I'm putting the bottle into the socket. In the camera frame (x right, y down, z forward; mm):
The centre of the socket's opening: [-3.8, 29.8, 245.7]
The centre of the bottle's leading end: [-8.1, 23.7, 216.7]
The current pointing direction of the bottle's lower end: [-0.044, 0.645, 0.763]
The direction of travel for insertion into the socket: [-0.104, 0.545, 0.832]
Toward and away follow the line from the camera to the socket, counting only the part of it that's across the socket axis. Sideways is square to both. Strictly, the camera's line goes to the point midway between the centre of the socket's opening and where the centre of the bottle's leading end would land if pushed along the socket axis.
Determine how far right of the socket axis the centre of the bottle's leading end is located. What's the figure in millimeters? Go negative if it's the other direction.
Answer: -5.5
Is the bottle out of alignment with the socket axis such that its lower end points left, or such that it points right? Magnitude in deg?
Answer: Right, 4 degrees
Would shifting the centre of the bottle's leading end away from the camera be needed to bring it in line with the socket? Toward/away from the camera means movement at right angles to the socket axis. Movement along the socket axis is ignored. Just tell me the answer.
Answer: Yes
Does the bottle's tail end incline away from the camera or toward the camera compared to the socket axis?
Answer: Away
